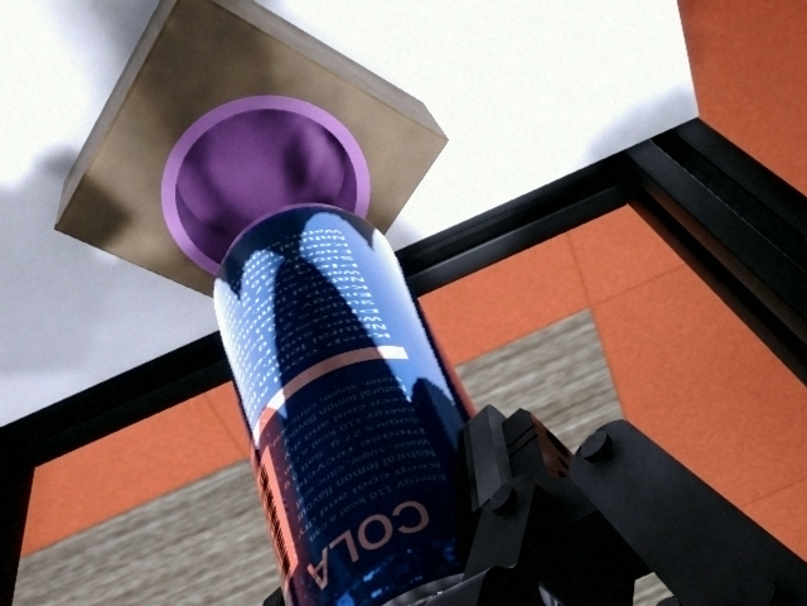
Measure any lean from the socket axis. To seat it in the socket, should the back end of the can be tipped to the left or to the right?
left
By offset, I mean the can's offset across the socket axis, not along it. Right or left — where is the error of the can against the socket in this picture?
Right
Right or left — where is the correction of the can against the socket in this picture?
Left
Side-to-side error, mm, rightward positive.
4.2 mm
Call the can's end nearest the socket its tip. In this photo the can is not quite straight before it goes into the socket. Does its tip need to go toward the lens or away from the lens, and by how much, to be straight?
Away from the lens, 6°
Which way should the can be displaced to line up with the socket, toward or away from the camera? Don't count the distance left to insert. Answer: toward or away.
toward
